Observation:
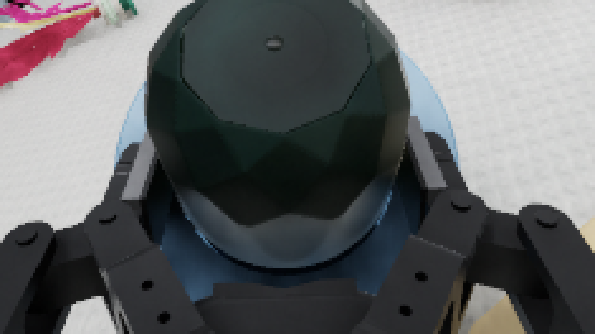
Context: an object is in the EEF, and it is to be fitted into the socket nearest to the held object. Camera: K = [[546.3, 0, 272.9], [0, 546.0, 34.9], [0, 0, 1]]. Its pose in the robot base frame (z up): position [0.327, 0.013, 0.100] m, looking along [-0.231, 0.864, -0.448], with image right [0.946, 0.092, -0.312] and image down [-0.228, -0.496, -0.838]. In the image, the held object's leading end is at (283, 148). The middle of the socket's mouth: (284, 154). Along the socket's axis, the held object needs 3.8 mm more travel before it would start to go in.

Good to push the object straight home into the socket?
No. Tilt the object's rear end 5.9° to the near side, pivoting on its leading end. Move the object 0.8 mm to the near side. Then push it straight in.

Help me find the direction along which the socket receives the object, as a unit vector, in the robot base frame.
[-0.26, 0.54, -0.80]

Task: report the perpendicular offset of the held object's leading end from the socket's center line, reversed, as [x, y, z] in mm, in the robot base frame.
[0.0, -0.7, -0.5]

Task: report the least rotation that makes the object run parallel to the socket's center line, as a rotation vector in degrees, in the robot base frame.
[6, 0, -2]
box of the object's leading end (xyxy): [172, 54, 395, 268]
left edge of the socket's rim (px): (173, 168)
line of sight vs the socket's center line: 15.6°
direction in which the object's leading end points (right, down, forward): [0.05, 0.55, 0.83]
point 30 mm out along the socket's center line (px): (280, 126)
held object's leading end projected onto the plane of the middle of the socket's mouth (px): (283, 151)
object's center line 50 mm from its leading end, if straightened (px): (276, 94)
